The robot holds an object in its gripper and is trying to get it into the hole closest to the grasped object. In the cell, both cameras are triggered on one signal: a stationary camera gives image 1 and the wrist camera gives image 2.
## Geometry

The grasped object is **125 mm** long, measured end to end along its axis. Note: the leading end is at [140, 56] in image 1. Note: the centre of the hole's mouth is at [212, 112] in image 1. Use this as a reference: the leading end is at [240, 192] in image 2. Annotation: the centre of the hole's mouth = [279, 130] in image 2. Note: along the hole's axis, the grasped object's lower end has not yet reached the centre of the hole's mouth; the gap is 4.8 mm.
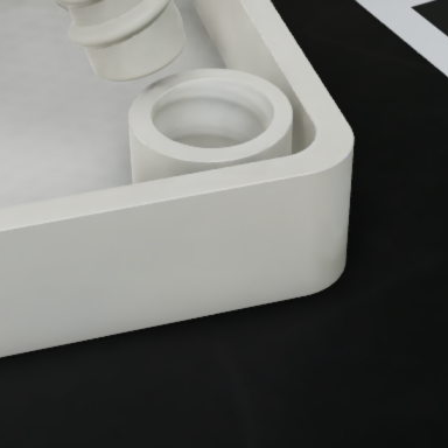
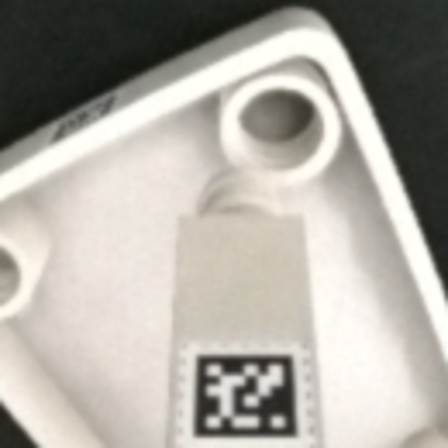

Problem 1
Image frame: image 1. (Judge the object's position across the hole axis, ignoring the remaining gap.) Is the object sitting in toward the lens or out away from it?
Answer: out

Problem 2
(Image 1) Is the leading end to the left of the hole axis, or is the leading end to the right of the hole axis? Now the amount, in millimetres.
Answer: 14.0 mm left

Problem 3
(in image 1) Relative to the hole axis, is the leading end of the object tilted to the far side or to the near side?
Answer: near side

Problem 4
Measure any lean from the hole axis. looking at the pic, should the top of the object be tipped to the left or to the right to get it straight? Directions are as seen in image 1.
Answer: right

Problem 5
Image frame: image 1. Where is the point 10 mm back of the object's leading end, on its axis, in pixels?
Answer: [124, 14]

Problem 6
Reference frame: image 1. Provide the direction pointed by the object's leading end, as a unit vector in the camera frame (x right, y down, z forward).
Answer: [0.30, 0.77, 0.57]

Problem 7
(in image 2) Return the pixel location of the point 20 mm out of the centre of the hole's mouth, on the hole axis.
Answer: [284, 156]

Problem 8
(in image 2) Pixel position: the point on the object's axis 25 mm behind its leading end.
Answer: [241, 256]

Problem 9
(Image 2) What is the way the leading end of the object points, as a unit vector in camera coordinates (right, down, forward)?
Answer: [-0.01, -0.83, 0.55]

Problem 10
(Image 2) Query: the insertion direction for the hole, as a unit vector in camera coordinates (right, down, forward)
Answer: [-0.01, -0.64, 0.76]

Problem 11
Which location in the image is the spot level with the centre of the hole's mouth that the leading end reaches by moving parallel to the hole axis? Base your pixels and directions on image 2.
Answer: [239, 186]

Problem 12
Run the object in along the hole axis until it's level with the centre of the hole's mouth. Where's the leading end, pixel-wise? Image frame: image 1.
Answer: [142, 76]

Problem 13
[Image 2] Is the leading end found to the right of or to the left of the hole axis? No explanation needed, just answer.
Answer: left

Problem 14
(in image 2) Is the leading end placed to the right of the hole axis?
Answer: no

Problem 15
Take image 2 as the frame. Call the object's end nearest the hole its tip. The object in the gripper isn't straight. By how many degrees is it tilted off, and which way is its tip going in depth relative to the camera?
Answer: 16°, tip toward the camera

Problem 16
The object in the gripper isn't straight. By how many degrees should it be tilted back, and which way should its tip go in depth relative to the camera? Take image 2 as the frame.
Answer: 16°, tip away from the camera
